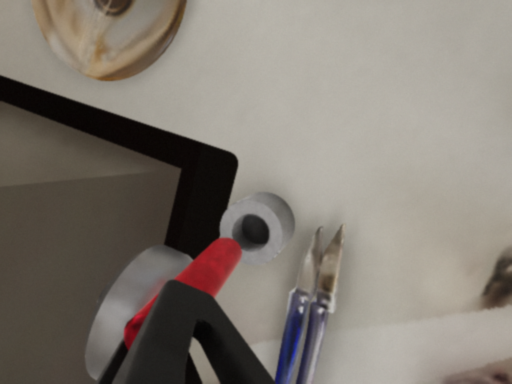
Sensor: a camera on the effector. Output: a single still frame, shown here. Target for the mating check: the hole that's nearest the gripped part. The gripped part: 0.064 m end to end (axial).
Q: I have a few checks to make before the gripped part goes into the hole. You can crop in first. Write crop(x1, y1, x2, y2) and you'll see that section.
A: crop(130, 160, 290, 320)
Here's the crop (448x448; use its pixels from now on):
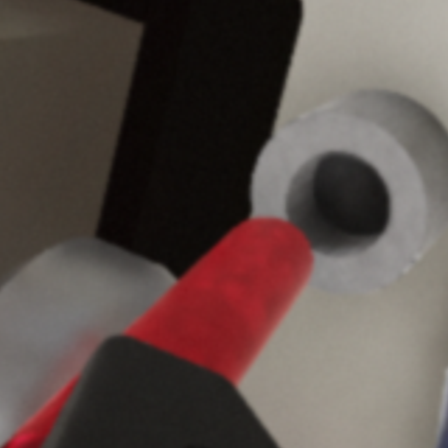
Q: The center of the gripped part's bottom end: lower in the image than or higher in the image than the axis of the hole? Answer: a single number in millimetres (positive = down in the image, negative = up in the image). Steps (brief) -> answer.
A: Leading end at (267, 260), hole at (336, 204)
Gap along the axis ≈ 31.8 mm
Pushed straight in, it lands at (347, 200)
Its miss has a component of 4.9 px up in the image
Scale that way ≈ 6.02 px/mm
Offset = 4.9 / 6.02 = 0.8 mm
=> -0.8
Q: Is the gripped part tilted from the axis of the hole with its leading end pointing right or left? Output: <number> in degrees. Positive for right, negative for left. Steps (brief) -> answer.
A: Leading end at (267, 260)
20 mm back along its center line: (214, 322)
If it were straight, that would be at (200, 309)
The difference has a component of 13.0 px right
At about 7.57 px/mm, that's 13.0 / 7.57 = 1.7 mm
Its tail end leans asin(1.7 / 20) = 5° that way, so its leading end points left
=> -5
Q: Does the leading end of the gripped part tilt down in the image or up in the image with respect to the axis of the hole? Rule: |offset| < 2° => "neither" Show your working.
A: Leading end at (267, 260)
20 mm back along its center line: (214, 322)
If it were straight, that would be at (200, 309)
The difference has a component of 10.9 px down in the image
At about 7.92 px/mm, that's 10.9 / 7.92 = 1.4 mm
Its tail end leans asin(1.4 / 20) = 4° that way, so its leading end points up in the image
=> Up
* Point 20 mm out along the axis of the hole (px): (289, 240)
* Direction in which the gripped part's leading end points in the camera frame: [0.25, -0.24, 0.94]
